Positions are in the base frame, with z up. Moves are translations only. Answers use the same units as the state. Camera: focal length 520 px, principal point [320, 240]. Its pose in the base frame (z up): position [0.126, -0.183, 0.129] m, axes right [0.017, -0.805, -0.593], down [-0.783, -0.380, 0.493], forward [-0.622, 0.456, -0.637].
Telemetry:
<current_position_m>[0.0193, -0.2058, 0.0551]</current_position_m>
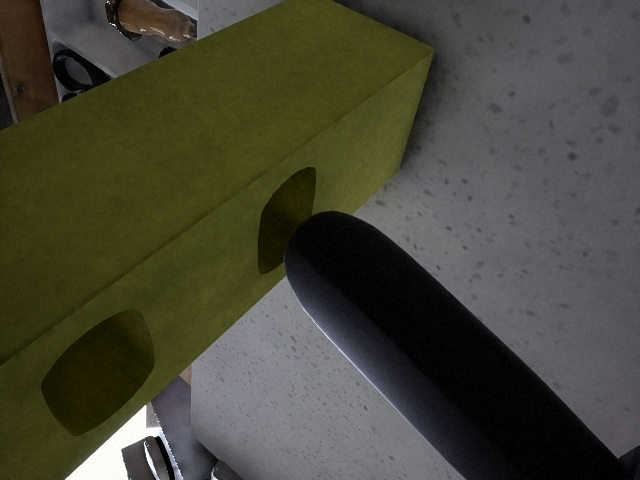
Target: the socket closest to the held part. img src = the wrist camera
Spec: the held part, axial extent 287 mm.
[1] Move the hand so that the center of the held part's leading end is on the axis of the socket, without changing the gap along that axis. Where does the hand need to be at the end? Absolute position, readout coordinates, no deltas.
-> [0.0197, -0.2059, 0.0557]
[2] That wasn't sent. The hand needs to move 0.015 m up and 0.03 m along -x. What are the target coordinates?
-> [-0.0107, -0.2058, 0.0701]
